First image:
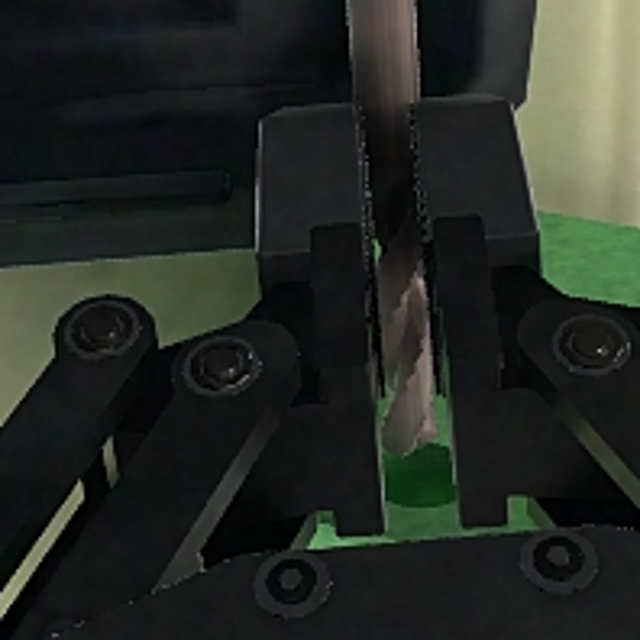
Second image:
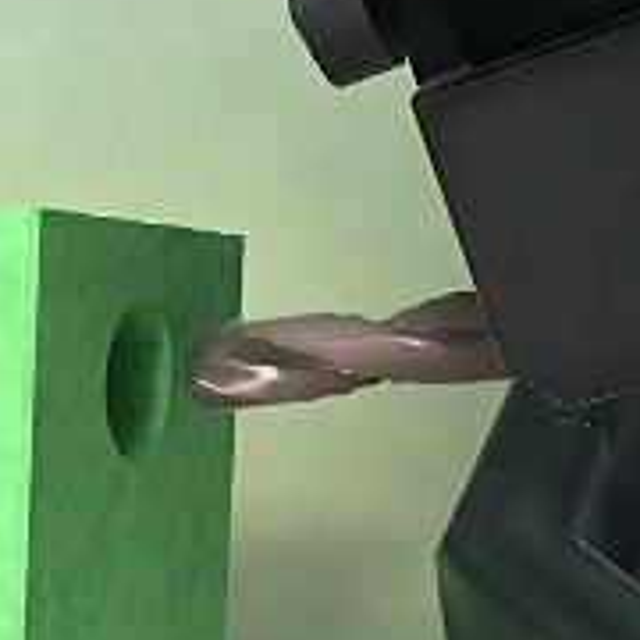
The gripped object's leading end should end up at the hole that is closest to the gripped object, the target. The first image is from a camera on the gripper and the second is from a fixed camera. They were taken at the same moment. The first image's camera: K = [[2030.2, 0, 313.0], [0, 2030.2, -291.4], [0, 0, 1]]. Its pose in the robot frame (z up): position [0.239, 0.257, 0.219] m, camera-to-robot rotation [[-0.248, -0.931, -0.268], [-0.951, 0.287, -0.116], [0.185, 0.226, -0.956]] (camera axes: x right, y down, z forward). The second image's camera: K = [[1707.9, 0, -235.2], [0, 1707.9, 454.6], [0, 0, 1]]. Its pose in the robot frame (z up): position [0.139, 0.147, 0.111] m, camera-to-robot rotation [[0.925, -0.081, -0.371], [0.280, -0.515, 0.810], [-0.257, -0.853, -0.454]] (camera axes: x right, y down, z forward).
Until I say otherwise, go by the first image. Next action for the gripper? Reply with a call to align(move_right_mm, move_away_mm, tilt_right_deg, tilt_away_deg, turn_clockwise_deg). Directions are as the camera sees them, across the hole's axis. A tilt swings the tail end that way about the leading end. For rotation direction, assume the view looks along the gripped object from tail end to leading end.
align(0.7, 0.3, 5, 9, 0)
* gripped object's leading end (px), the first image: [410, 450]
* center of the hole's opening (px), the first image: [417, 473]
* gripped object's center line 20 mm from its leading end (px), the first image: [398, 268]
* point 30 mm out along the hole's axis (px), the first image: [432, 172]
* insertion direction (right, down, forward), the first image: [-0.03, 0.97, 0.22]
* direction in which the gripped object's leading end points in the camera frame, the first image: [0.07, 0.93, 0.36]
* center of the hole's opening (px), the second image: [139, 379]
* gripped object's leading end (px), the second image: [180, 374]
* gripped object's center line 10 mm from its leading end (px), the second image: [336, 354]
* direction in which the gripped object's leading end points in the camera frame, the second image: [-0.83, 0.10, 0.55]
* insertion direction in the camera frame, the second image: [-0.81, -0.07, 0.59]
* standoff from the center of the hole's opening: 0.003 m
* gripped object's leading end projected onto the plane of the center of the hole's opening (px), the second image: [144, 372]
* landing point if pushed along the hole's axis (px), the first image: [409, 474]
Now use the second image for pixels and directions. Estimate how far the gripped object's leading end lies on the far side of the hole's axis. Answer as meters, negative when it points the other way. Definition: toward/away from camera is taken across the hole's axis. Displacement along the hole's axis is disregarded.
0.001
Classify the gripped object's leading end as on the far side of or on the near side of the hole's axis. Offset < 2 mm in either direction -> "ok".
ok
